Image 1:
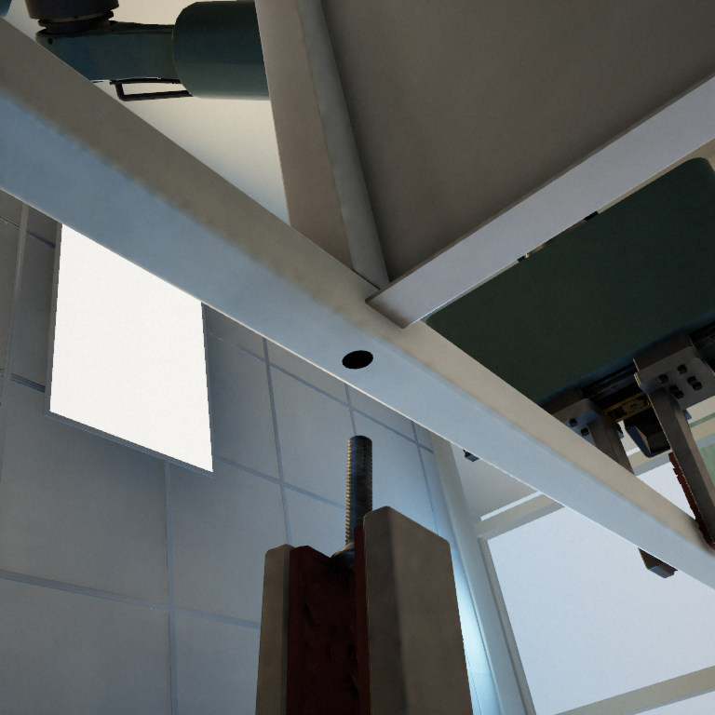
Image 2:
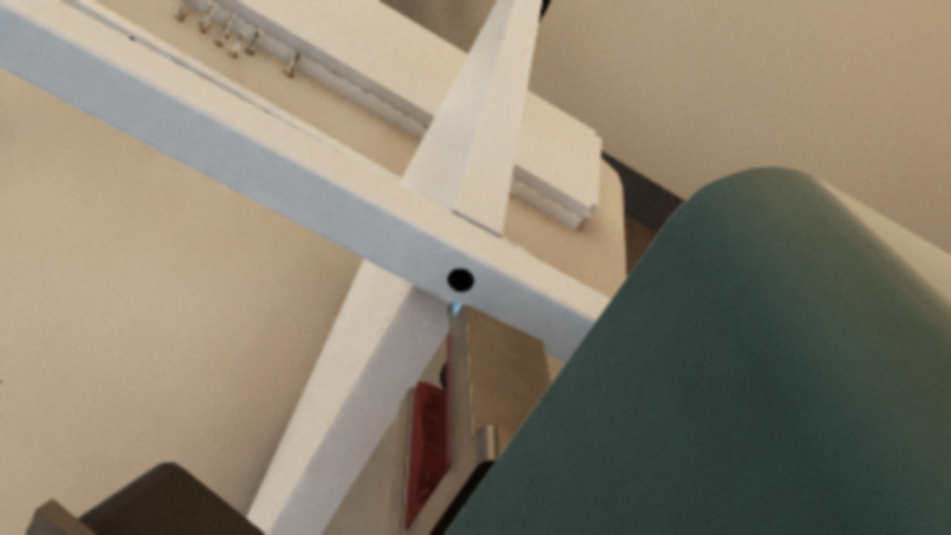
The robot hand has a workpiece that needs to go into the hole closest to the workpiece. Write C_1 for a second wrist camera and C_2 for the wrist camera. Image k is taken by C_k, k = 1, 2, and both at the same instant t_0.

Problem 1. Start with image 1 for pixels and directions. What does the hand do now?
Swing the workpiece's rear end 9° to the right and 5° away from the viewer, pivoting on its leading end. Shift the workpiece 0.003 m to the right and 0.002 m toward the viewer. Then slide it straight in.
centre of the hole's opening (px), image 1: (357, 359)
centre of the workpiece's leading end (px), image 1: (359, 440)
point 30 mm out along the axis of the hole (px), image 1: (384, 493)
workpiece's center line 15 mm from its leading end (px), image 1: (359, 510)
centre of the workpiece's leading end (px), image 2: (458, 308)
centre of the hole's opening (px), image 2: (460, 280)
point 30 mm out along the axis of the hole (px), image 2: (444, 350)
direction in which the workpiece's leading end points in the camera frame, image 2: [-0.08, -0.48, 0.88]
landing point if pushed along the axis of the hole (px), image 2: (467, 270)
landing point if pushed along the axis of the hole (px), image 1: (346, 366)
